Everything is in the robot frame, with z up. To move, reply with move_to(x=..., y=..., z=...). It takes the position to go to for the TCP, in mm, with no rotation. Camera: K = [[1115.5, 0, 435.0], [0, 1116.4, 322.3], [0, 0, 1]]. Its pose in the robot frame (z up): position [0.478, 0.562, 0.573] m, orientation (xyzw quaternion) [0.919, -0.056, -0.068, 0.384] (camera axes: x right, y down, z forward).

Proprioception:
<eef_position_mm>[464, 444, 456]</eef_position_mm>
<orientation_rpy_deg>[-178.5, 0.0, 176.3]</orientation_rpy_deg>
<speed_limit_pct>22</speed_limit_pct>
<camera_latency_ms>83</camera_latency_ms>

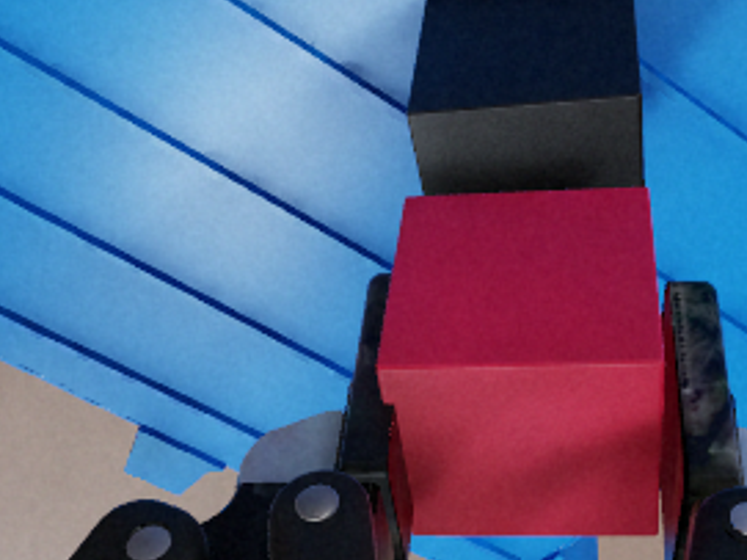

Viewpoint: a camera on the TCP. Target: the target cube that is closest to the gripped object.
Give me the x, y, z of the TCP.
[464, 444, 456]
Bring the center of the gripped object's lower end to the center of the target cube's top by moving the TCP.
move_to(x=464, y=450, z=442)
